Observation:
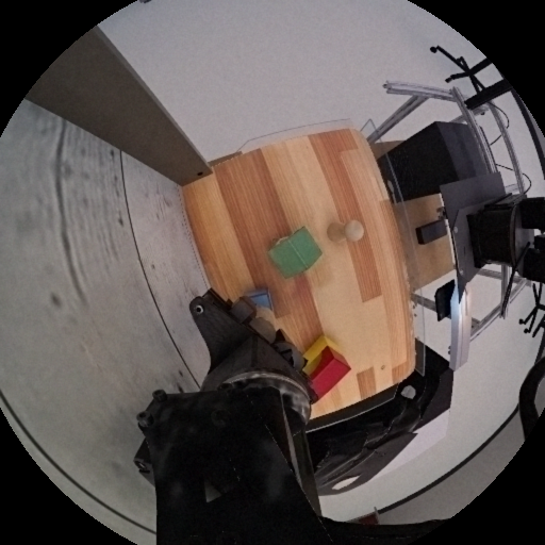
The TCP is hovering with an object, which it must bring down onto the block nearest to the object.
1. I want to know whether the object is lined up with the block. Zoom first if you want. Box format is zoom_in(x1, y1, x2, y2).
zoom_in(200, 270, 310, 380)
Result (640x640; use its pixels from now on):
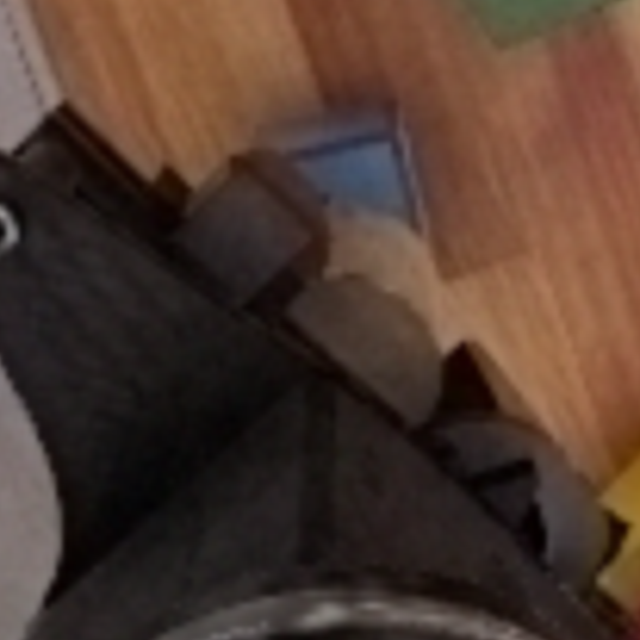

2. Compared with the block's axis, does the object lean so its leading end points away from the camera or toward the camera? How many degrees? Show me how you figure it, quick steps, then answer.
If it were straight, the object would be seen about 22° from end-on
It's seen about 23° from end-on
Its rear end leans 23 - 22 = 1° away from the camera, so its leading end points toward the camera
=> Toward, 1°
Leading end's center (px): [344, 291]
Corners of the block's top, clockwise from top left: [236, 167], [396, 129], [436, 285], [281, 320]
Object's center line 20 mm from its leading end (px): [336, 345]
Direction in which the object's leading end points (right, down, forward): [0.00, -0.16, 0.99]
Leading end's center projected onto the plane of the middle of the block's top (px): [349, 230]
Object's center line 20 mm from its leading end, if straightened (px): [340, 344]
